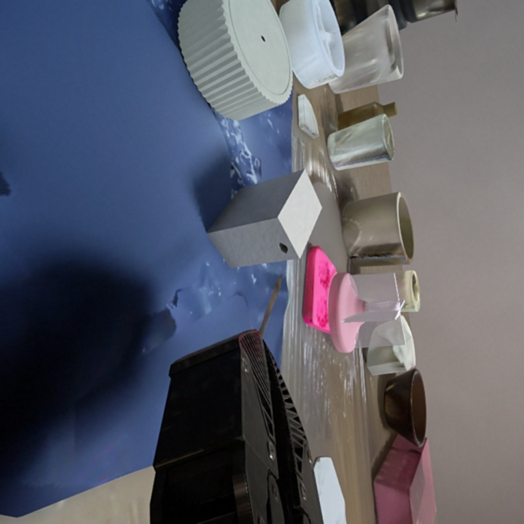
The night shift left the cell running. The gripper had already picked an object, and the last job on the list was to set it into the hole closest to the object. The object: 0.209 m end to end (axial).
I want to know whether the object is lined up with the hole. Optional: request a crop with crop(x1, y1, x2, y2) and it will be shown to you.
crop(250, 210, 350, 310)
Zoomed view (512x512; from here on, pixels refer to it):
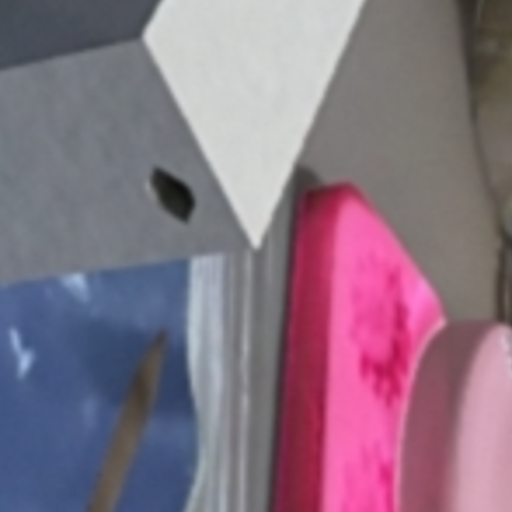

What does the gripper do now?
Swing the object's rear end 3° left and 8° away from the camera, pivoting on its leading end. Move the object 6.3 mm left and 3.7 mm towards the camera. Then push it straight in.

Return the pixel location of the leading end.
(165, 331)

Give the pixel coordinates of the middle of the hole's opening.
(171, 195)

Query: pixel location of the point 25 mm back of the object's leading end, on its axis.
(112, 478)

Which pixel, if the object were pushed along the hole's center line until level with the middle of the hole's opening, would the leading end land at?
(208, 236)

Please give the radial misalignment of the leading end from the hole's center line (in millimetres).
7.3 mm
